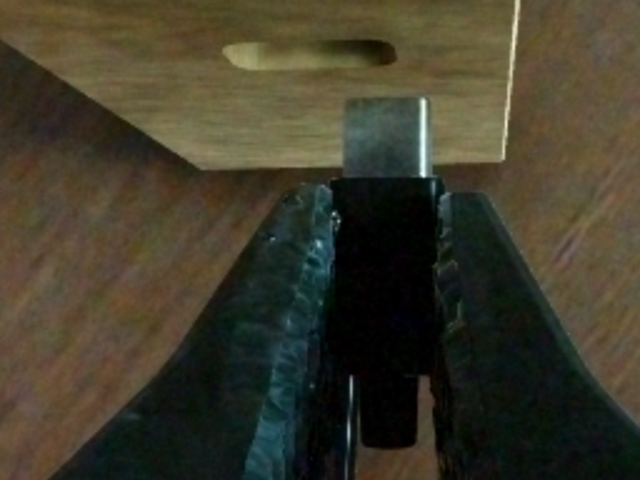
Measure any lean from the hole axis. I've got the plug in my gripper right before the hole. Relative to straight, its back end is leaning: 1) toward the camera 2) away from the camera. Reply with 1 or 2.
2

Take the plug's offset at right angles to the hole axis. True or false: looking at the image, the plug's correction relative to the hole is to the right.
False

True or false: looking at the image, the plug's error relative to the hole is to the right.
True

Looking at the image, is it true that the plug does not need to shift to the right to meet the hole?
Yes
